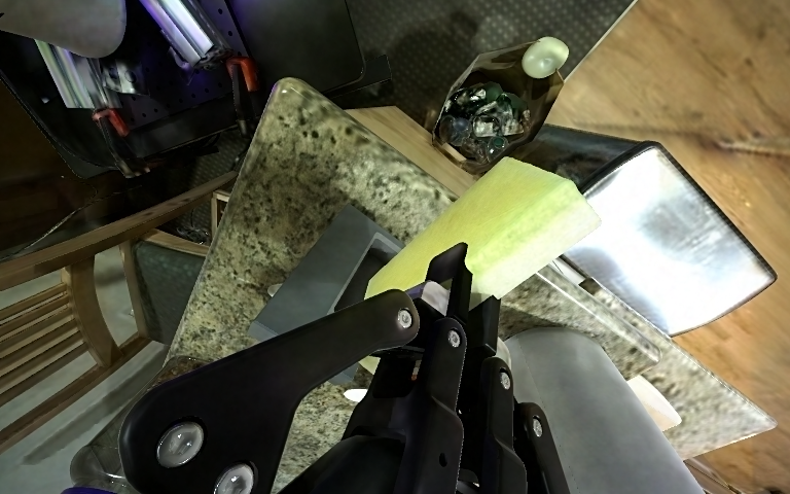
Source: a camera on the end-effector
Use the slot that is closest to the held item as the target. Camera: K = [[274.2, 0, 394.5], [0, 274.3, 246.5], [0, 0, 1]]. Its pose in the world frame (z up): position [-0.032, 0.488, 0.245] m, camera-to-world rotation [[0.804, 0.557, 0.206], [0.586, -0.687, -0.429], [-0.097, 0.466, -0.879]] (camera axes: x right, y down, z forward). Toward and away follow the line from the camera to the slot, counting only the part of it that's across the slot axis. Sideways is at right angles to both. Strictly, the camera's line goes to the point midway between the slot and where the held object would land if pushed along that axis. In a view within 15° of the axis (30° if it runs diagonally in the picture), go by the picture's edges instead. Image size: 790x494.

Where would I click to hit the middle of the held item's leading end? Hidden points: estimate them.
(373, 323)
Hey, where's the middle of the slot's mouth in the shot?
(370, 279)
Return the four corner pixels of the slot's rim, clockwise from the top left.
(376, 237), (400, 255), (364, 332), (332, 311)
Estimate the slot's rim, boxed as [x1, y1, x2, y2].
[332, 237, 400, 332]
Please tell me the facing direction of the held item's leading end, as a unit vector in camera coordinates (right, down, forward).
[-0.69, 0.64, 0.33]
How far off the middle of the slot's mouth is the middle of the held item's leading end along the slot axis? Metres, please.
0.0195 m
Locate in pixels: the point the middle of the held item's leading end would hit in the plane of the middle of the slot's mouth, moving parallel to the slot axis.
(359, 331)
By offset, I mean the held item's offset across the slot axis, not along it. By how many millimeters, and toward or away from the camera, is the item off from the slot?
29.9 mm toward the camera.
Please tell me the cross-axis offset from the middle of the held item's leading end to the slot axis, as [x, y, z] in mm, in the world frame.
[-7.8, 14.1, -34.5]
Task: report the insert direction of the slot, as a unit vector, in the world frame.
[0.00, -0.93, -0.38]
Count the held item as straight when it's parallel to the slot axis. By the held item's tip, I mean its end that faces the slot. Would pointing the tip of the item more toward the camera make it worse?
Yes
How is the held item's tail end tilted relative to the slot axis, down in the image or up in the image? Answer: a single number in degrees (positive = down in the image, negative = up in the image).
-5
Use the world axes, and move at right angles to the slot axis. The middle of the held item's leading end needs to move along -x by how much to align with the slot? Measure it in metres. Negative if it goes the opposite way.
0.0078
